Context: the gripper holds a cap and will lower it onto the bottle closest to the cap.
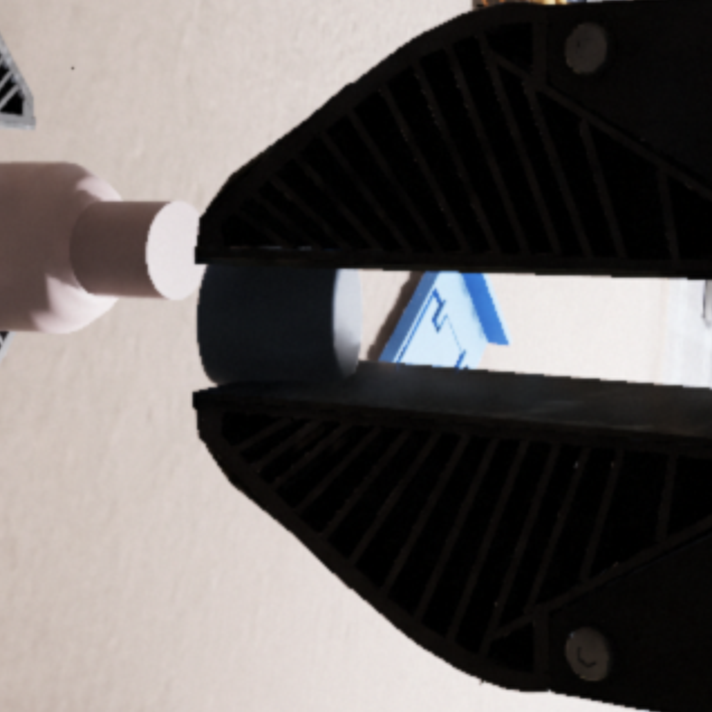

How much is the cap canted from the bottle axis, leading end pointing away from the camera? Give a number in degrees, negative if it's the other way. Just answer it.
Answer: -17
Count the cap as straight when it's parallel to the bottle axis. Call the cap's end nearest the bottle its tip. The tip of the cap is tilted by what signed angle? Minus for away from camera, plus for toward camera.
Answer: +17°
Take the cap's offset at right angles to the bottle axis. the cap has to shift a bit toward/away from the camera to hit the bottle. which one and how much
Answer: away, 3.6 mm
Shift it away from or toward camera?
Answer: Away
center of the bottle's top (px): (178, 250)
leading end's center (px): (216, 317)
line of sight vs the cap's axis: 71°
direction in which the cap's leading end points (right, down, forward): [-0.99, 0.01, 0.13]
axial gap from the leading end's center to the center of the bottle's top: 8.4 mm
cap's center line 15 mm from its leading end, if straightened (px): (332, 322)
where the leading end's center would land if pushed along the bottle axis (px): (155, 314)
